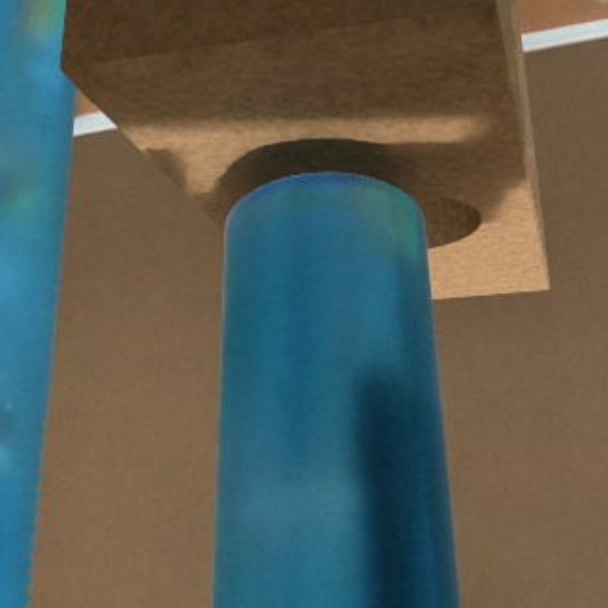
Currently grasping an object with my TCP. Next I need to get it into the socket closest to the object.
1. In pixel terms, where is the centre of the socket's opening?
(393, 225)

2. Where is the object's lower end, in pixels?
(324, 224)

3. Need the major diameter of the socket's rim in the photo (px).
175 px

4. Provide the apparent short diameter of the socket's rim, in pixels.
59 px

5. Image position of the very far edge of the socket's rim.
(392, 252)

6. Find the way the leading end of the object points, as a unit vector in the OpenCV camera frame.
[-0.01, -0.81, 0.59]

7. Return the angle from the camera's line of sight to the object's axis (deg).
59°

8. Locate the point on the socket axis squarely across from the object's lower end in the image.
(396, 274)

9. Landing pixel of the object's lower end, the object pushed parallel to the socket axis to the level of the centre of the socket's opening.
(323, 169)

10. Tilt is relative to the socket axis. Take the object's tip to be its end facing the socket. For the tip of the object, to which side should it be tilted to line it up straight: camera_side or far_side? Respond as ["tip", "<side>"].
["tip", "camera_side"]

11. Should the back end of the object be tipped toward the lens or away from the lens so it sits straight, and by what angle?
Away from the lens, 11°

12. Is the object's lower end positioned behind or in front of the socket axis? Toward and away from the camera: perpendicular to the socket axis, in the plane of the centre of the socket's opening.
in front

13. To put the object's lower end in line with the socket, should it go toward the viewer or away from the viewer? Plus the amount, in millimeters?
away, 18.4 mm

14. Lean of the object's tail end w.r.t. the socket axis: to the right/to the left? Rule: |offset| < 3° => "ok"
ok

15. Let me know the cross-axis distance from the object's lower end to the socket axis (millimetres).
20.0 mm
